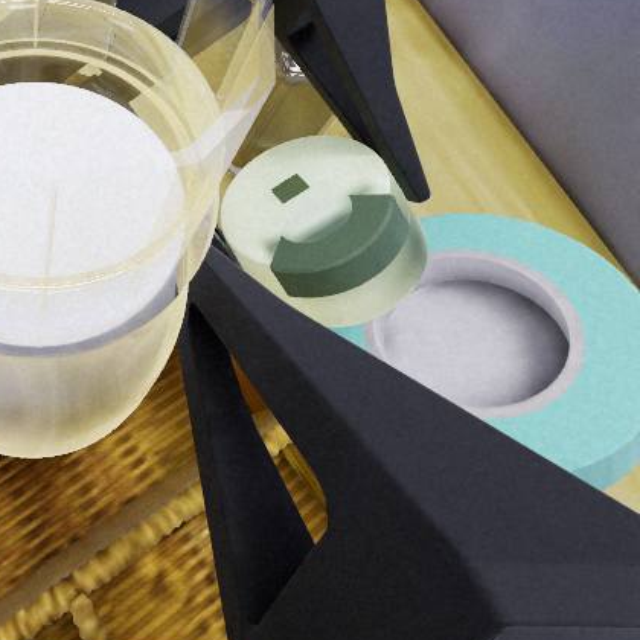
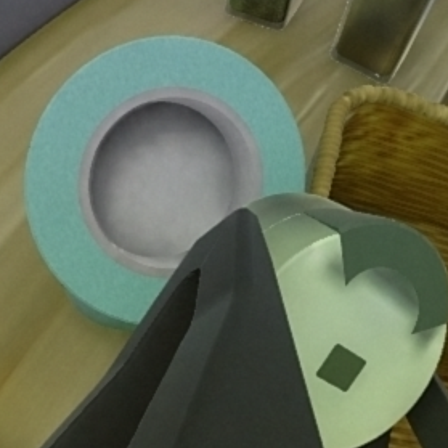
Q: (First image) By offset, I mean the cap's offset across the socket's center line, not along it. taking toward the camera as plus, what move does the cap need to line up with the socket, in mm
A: +6.7 mm
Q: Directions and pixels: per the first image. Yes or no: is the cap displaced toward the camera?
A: No
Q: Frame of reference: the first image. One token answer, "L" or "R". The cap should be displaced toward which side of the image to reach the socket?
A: R
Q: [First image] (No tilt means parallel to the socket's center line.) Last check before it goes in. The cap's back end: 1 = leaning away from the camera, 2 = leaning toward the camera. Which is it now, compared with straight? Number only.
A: 1
